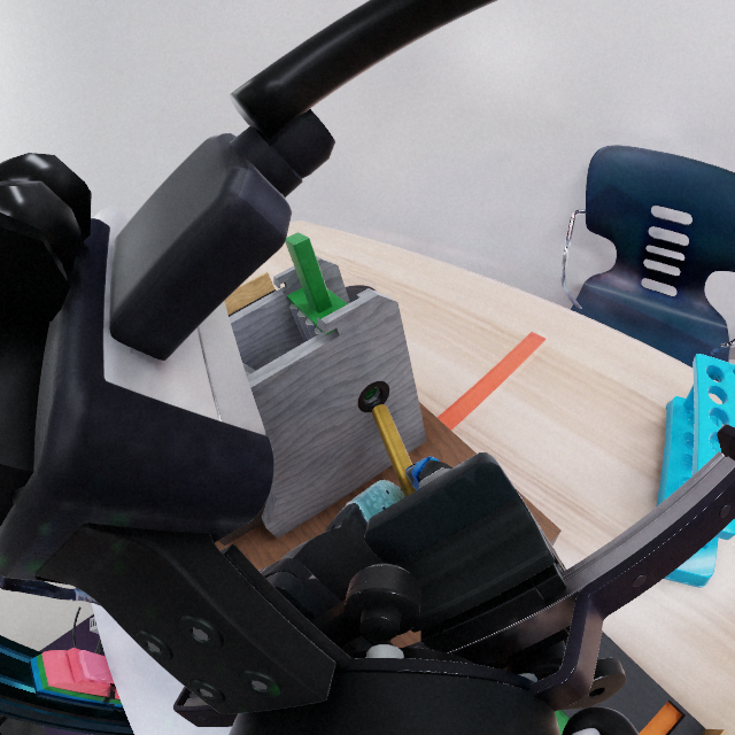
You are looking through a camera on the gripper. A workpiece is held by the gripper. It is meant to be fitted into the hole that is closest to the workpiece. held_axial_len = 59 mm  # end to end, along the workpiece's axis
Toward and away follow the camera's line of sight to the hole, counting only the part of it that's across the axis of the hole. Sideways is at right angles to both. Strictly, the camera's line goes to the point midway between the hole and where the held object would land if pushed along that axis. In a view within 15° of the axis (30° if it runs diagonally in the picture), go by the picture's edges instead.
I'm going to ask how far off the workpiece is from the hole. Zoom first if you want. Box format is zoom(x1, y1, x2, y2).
zoom(330, 360, 450, 480)
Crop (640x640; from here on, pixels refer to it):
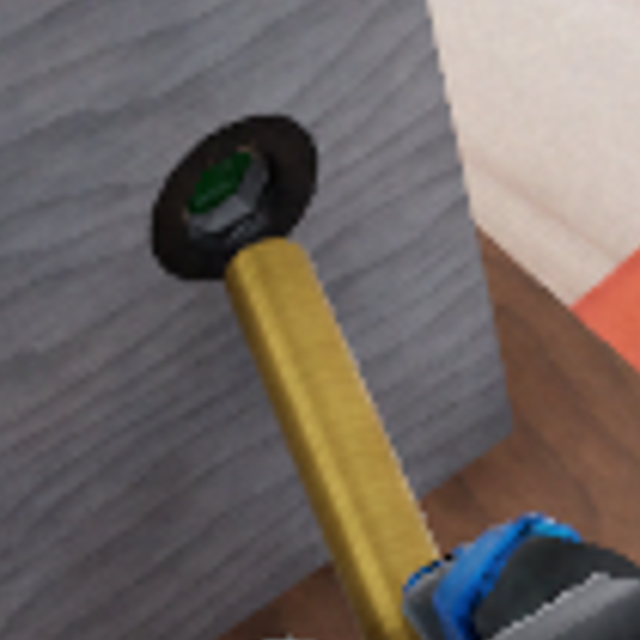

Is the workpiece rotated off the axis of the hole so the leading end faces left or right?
Right

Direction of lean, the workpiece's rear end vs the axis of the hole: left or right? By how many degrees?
Left, 15°

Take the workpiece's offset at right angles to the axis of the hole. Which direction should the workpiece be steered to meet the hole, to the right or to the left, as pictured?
It should be steered to the right.

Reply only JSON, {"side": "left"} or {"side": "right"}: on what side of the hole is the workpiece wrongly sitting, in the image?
{"side": "left"}

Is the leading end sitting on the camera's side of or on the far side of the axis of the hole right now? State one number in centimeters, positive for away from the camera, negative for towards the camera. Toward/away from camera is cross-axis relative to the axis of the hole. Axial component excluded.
0.31

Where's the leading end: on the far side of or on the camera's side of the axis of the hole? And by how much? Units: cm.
Far side, 0.31 cm
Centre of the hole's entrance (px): (235, 198)
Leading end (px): (264, 267)
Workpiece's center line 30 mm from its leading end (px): (372, 528)
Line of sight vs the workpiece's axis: 49°
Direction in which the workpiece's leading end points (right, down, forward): [-0.27, -0.62, 0.74]
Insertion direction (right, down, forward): [-0.50, -0.50, 0.70]
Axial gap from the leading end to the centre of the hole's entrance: 0.56 cm
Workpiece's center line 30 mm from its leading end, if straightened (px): (460, 481)
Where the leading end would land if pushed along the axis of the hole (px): (231, 232)
